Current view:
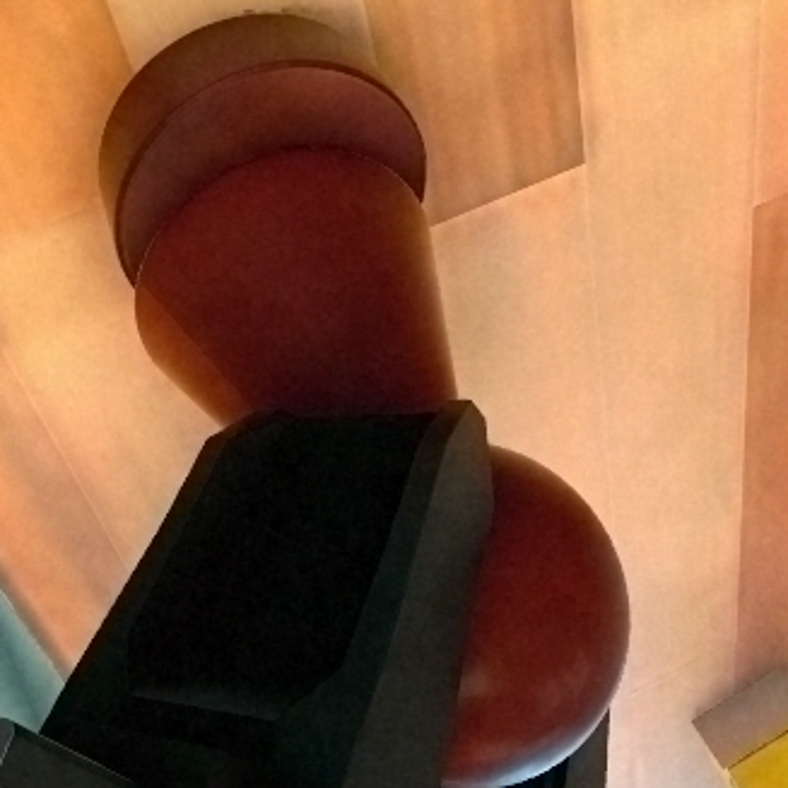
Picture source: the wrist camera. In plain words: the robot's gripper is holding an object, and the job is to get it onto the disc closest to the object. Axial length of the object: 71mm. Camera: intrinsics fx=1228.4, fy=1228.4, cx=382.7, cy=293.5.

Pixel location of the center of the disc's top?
(280,213)

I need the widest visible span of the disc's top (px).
330

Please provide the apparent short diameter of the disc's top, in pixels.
259

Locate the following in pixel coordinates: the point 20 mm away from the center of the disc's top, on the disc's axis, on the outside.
(337,312)

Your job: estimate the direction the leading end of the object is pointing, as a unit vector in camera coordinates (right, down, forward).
[-0.37, -0.59, 0.72]

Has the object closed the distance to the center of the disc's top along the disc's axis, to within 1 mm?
yes

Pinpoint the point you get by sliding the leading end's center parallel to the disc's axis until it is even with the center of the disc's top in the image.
(284,276)

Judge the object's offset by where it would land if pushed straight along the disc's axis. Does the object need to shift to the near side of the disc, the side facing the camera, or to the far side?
near

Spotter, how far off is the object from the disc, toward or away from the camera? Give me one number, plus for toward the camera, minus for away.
-9 mm

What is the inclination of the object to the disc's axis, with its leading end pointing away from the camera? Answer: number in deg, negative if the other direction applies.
1

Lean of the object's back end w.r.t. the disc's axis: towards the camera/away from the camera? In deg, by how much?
1 degree towards

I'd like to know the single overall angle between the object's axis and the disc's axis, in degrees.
1
